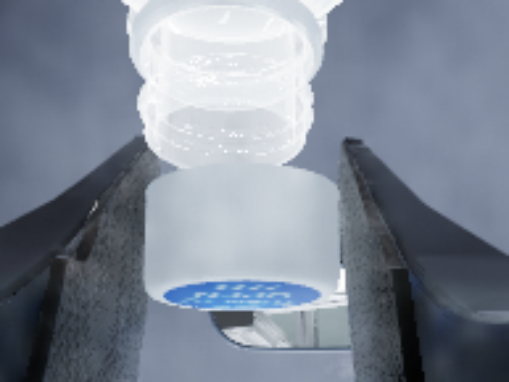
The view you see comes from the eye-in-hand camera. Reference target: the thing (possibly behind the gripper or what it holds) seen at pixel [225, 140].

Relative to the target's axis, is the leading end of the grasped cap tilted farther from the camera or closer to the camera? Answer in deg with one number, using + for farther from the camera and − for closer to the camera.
-8

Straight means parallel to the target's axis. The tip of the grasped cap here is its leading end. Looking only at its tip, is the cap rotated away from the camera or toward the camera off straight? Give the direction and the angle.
Toward the camera, 8°

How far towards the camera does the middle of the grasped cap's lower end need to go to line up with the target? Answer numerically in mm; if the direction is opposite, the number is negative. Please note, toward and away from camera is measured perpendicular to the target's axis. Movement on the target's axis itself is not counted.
9.1

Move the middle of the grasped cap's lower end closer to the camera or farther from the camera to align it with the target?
Closer

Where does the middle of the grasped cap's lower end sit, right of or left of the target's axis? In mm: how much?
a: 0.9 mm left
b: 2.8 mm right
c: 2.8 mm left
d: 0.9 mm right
b
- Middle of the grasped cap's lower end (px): (242, 194)
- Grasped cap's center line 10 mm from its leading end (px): (242, 255)
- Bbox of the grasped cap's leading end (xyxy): [145, 162, 338, 221]
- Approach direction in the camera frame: [-0.02, -0.88, 0.47]
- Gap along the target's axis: 4.9 mm
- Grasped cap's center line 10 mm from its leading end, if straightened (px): (242, 252)
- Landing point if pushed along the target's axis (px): (242, 168)
